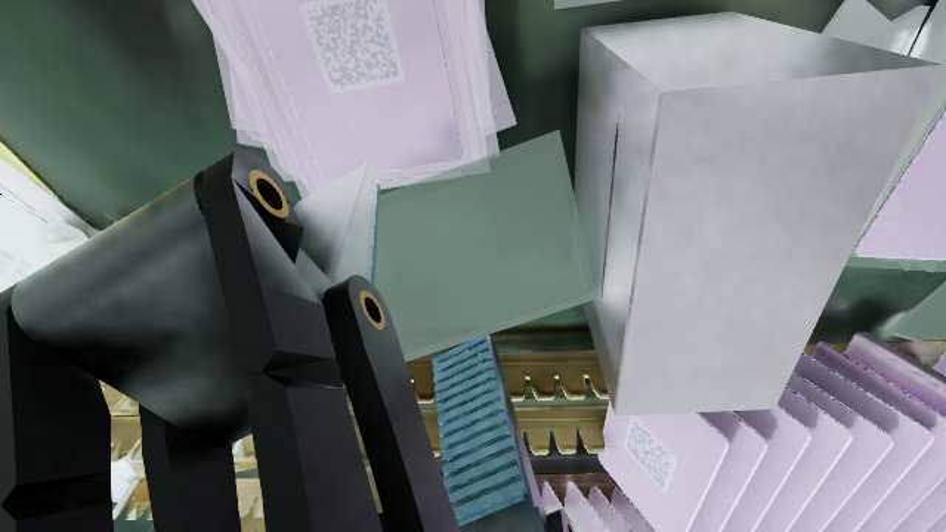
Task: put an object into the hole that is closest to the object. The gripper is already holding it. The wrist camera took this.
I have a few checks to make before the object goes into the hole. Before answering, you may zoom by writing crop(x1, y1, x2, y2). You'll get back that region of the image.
crop(280, 30, 710, 460)
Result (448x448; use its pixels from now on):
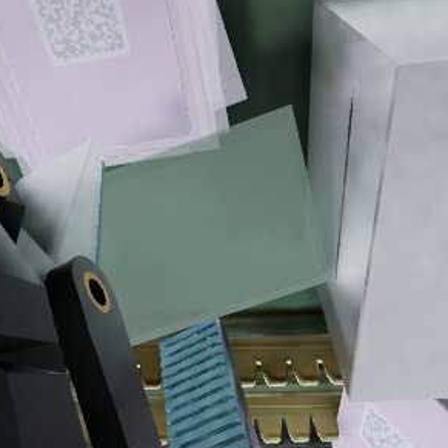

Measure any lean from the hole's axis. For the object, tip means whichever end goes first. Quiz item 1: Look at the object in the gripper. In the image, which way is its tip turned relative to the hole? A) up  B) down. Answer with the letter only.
A

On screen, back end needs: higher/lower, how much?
Higher, 15°

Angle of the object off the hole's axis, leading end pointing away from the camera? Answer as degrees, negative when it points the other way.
0

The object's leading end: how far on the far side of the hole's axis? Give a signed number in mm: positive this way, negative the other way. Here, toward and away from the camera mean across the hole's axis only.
5.4

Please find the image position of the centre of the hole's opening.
(342, 201)

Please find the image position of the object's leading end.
(313, 203)

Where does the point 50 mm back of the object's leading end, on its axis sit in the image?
(159, 257)

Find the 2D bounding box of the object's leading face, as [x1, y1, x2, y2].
[291, 104, 331, 280]

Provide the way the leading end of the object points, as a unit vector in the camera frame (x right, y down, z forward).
[0.94, -0.33, -0.09]

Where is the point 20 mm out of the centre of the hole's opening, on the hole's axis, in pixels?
(273, 206)

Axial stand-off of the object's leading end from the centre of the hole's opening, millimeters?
7.3 mm

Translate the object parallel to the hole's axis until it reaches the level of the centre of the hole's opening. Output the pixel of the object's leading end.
(338, 201)
